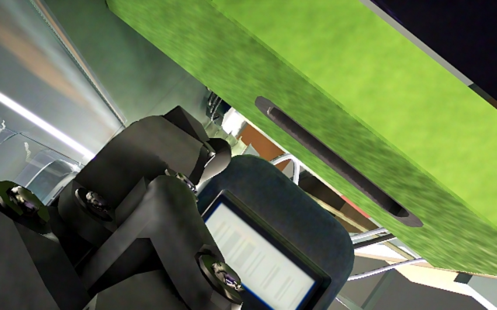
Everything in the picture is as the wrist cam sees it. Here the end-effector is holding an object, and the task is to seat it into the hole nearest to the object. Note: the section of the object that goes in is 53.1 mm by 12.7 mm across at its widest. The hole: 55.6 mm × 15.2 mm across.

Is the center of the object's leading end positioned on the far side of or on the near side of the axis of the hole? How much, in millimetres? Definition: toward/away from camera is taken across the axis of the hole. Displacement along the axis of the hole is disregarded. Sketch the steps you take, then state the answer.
Leading end at (303, 193), hole at (336, 163)
Gap along the axis ≈ 14.7 mm
Pushed straight in, it lands at (331, 157)
Its miss has a component of 1.5 px to the near side
Scale that way ≈ 0.83 px/mm
Offset = 1.5 / 0.83 = 1.8 mm
Answer: 1.8 mm to the near side

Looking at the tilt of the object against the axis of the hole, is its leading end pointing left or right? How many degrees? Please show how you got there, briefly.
Leading end at (303, 193)
30 mm back along its center line: (245, 270)
If it were straight, that would be at (244, 270)
The difference has a component of 0.5 px right
At about 3.35 px/mm, that's 0.5 / 3.35 = 0.1 mm
Its rear end leans asin(0.1 / 30) = 0° that way
Answer: 0 degrees

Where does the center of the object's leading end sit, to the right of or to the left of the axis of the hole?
left

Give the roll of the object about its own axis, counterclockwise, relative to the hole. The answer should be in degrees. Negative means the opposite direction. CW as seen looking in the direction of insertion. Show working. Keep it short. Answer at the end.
Across its leading end, its midline runs from (256, 152) to (349, 232)
Matched to the hole, that would run from (255, 154) to (352, 232)
So it's rolled about 8° clockwise
Answer: -8
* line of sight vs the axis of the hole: 75 degrees
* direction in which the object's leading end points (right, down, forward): [0.61, -0.75, 0.26]
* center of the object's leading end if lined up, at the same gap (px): (309, 198)
